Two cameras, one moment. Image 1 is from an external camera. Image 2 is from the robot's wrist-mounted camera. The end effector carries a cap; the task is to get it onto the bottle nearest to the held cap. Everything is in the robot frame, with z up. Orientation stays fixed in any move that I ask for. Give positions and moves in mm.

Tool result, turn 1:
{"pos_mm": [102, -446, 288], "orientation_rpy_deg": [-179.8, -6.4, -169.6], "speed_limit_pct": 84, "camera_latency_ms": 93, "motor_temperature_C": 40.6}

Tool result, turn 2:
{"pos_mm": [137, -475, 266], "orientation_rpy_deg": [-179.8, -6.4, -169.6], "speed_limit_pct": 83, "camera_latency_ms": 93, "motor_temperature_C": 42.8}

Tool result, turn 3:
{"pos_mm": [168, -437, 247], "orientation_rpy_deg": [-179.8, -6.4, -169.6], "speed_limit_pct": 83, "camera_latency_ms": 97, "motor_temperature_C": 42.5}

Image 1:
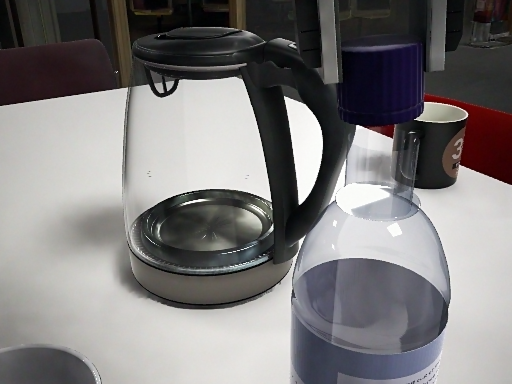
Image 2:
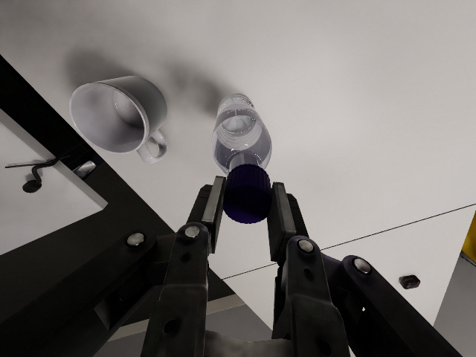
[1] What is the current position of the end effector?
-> [168, -437, 247]
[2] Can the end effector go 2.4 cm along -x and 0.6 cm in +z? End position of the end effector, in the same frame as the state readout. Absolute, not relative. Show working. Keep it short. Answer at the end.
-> Now at [168, -437, 247]
Move by [-24, 0, 6]
x: 168 - 24 = 144
y: -437 + 0 = -437
z: 247 + 6 = 253
So: [144, -437, 253]
